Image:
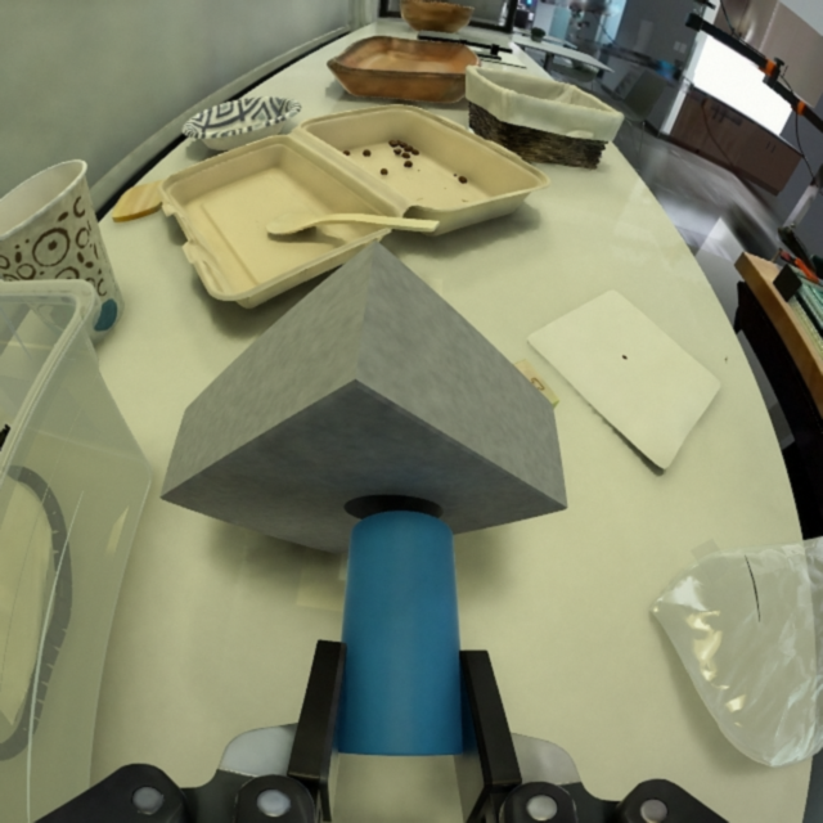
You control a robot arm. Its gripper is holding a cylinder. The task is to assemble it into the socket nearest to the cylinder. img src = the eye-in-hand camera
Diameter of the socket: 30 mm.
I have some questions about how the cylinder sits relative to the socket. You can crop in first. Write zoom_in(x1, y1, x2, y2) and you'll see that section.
zoom_in(160, 423, 560, 823)
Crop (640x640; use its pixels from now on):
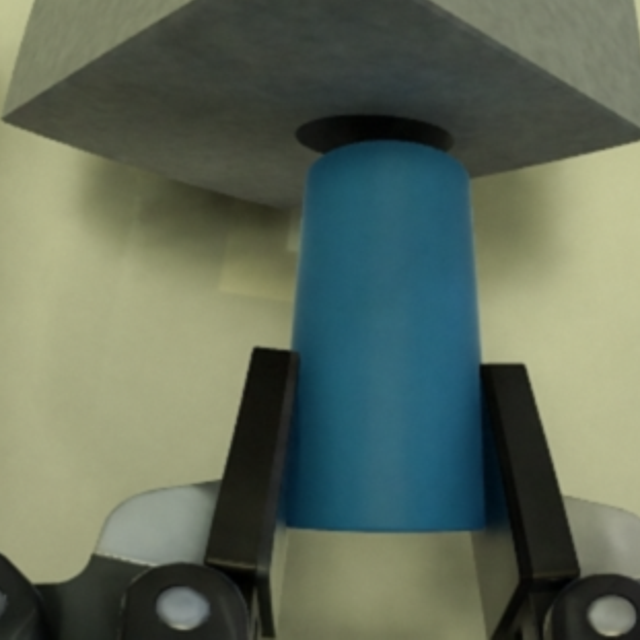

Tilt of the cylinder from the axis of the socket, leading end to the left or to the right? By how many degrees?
left, 1.0 deg

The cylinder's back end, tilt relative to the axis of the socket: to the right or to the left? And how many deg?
right, 1.0 deg

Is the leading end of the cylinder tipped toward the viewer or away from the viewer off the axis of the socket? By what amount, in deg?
away, 16.5 deg

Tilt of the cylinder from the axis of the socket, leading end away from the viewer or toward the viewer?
away

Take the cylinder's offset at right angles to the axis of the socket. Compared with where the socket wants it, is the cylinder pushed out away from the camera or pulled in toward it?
Pulled in

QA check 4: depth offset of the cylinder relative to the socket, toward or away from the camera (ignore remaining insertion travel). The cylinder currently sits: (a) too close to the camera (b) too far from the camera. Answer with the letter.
a

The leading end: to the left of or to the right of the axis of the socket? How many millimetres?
right, 2.7 mm

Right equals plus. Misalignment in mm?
2.7 mm
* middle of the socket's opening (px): (374, 141)
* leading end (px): (387, 183)
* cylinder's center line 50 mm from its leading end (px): (385, 473)
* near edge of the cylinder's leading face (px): (390, 138)
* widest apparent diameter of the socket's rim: 160 px
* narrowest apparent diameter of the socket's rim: 48 px
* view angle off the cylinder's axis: 59.8 deg
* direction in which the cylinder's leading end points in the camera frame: [0.00, -0.67, 0.74]
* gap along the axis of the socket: 9.6 mm
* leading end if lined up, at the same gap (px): (372, 190)
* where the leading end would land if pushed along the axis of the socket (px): (389, 132)
